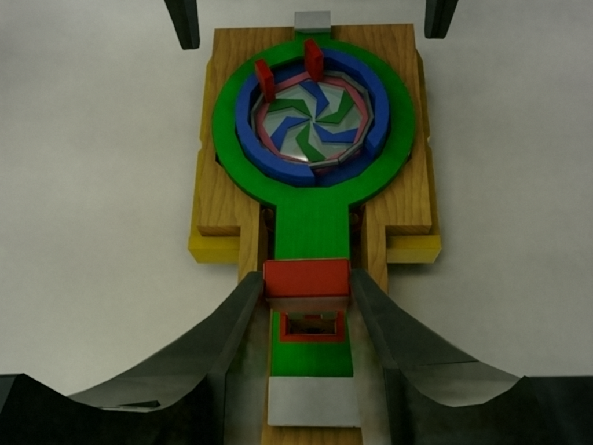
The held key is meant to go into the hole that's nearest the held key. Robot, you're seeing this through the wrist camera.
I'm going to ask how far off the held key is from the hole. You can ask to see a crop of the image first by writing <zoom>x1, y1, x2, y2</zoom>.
<zoom>240, 210, 360, 330</zoom>
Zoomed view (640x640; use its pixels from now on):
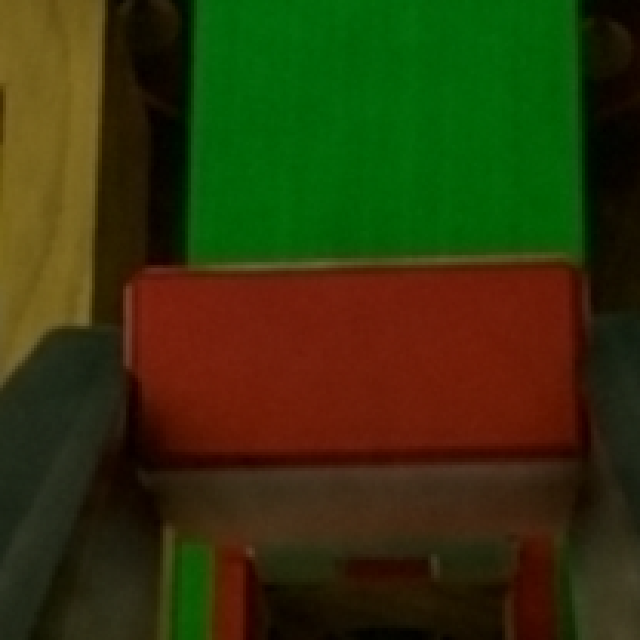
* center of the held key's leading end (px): (389,552)
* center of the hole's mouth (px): (383,613)
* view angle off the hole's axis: 12 degrees
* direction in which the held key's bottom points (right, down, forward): [0.06, 0.33, 0.94]
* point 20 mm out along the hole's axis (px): (376,540)
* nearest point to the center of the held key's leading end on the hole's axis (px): (381,589)
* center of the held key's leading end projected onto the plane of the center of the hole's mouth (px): (391,576)

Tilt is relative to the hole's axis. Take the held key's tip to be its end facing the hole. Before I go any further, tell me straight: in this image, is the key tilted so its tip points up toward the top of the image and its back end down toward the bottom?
Yes

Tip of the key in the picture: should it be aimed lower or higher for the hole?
lower

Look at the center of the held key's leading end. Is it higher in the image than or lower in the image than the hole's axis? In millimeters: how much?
higher, 2.4 mm

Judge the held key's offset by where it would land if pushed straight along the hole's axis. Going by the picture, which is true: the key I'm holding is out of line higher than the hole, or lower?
higher
